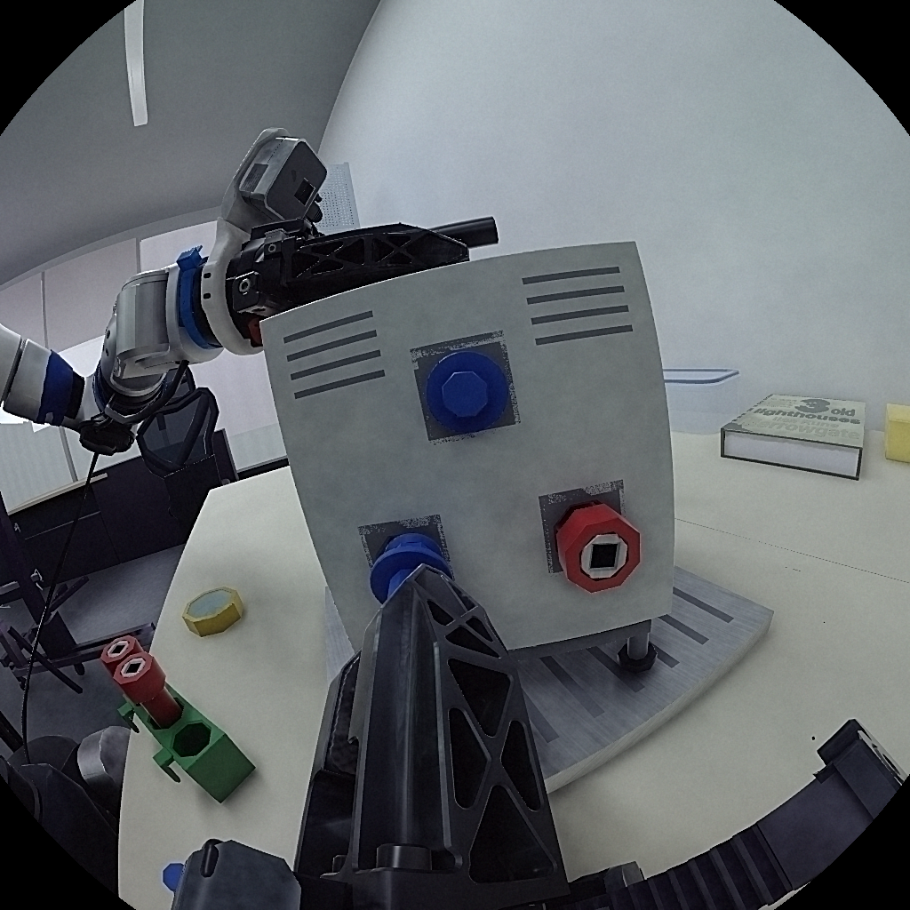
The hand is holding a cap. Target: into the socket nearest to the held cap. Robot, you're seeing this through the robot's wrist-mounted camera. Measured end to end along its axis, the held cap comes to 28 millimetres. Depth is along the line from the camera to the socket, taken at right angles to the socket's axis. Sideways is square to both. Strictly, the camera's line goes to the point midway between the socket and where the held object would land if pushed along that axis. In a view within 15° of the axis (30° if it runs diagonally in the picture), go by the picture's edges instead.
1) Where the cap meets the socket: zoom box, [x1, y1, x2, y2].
[340, 500, 480, 640]
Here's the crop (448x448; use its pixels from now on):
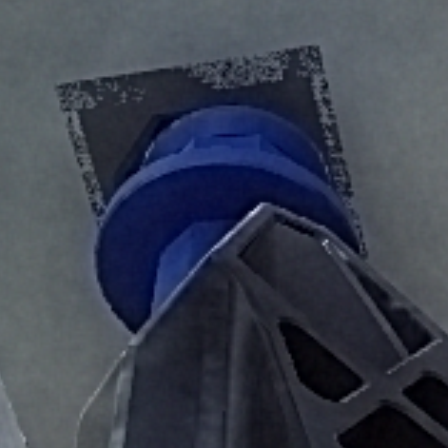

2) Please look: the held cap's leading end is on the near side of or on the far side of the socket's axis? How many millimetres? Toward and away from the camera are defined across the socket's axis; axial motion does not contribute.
Near side, 5.1 mm

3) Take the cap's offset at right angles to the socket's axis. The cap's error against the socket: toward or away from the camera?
Toward

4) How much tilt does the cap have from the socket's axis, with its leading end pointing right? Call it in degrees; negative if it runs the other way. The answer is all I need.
-8

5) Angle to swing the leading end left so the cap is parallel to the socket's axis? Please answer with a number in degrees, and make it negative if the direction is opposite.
-8

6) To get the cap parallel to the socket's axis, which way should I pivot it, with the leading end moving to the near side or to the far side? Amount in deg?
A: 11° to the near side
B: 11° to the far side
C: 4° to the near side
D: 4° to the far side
D

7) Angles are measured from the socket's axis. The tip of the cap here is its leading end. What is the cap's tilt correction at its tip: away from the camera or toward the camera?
The tip needs 4° away from the camera.
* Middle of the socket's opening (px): (220, 199)
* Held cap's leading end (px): (236, 176)
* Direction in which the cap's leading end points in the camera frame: [-0.05, -0.31, 0.95]
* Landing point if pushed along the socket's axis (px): (241, 160)
